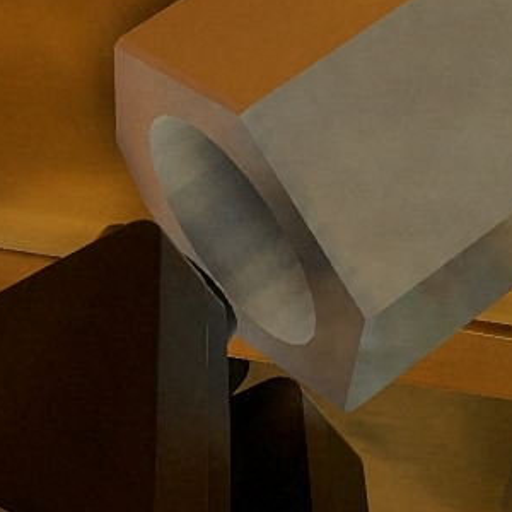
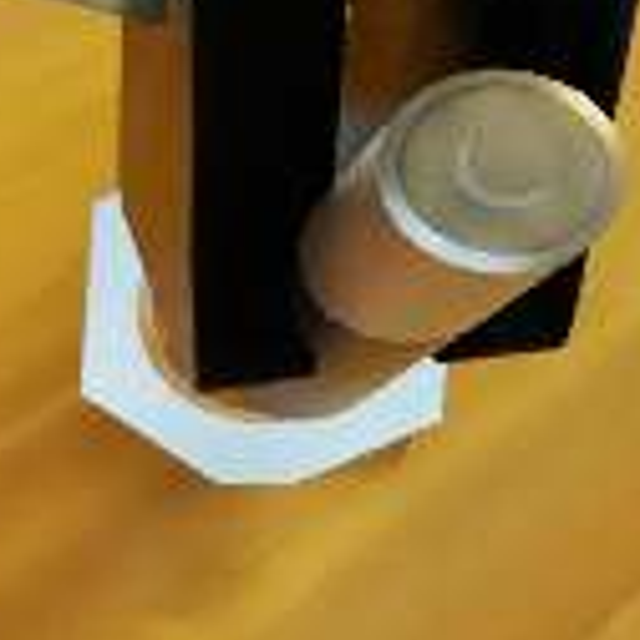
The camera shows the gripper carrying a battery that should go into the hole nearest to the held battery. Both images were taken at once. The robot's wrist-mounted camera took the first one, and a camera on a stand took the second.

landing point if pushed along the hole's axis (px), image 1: x=219, y=245
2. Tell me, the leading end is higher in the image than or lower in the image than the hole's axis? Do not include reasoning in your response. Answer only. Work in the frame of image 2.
lower
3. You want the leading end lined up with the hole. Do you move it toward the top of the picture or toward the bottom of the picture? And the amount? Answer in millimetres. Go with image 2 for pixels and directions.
up, 2.4 mm
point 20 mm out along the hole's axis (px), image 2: x=267, y=324
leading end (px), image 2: x=298, y=349
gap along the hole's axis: 3.8 mm
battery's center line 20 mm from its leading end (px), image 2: x=376, y=280
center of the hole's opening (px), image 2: x=264, y=309
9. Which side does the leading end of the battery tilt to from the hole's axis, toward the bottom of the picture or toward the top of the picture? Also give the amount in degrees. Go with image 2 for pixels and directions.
down, 15°
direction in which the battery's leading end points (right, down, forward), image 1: [0.55, -0.71, 0.44]
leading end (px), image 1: x=171, y=278
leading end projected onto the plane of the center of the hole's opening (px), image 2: x=297, y=346
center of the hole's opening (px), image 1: x=230, y=231
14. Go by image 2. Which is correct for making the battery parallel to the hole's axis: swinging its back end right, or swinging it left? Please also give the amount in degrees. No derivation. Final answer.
left, 10°
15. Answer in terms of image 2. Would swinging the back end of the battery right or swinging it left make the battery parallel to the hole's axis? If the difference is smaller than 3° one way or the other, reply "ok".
left
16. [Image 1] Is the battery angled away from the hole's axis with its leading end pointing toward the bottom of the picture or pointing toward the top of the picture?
up
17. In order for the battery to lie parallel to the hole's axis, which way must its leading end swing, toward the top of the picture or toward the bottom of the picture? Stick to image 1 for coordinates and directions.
down
